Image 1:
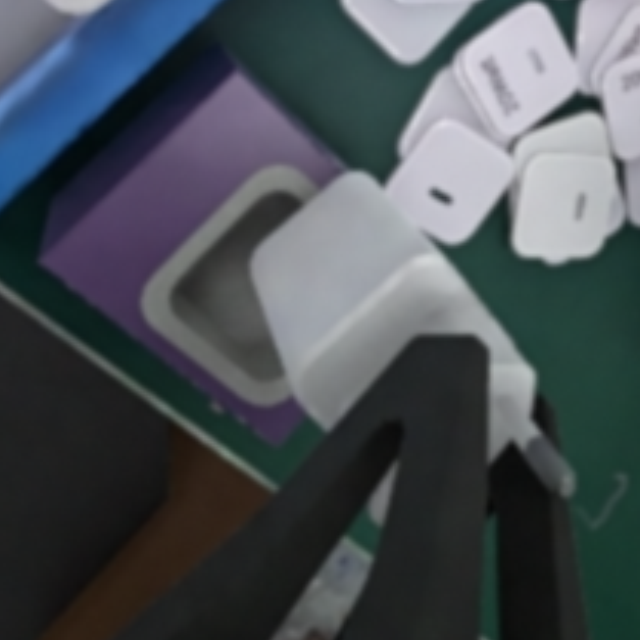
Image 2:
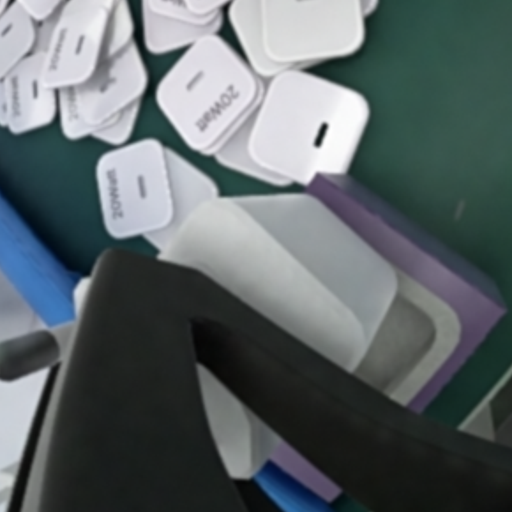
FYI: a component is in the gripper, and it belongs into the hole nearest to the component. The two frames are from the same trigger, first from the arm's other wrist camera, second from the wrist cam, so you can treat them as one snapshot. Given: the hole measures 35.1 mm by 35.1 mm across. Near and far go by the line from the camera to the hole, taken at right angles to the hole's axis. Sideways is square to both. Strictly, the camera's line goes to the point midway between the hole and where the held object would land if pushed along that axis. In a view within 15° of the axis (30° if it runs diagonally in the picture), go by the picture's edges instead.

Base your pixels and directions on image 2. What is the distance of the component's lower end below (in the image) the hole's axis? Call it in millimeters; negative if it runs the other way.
-13.8
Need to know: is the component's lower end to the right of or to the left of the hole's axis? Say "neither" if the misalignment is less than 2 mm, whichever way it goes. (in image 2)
left
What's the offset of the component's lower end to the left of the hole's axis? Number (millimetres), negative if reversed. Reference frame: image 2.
+8.0
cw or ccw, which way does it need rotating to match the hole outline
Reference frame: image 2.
ccw
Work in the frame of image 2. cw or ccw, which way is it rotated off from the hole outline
cw
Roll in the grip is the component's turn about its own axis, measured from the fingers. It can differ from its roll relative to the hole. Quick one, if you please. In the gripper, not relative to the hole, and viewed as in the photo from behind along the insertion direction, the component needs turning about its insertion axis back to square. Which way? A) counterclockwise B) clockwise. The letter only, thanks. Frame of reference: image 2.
A
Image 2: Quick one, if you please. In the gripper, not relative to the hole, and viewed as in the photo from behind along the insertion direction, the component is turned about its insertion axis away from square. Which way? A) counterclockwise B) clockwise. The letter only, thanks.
B
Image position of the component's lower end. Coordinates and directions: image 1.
(342, 260)
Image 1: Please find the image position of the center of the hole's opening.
(273, 287)
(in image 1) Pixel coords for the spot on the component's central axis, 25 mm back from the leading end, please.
(378, 318)
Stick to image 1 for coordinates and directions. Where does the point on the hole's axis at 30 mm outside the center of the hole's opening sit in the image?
(303, 364)
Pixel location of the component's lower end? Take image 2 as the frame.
(307, 284)
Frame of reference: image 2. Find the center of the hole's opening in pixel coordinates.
(342, 340)
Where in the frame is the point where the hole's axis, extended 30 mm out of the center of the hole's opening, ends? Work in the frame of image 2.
(305, 390)
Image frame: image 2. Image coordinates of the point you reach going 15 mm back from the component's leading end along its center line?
(286, 298)
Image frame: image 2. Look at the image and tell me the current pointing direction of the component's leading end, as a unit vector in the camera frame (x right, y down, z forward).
[0.29, 0.02, 0.96]
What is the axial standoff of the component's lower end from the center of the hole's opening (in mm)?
2.0
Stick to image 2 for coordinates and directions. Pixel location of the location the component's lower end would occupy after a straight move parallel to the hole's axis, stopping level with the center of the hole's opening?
(309, 282)
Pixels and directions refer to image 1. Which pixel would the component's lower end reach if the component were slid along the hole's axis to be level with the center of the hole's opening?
(340, 256)
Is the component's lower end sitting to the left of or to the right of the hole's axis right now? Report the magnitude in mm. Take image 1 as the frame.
15.8 mm right
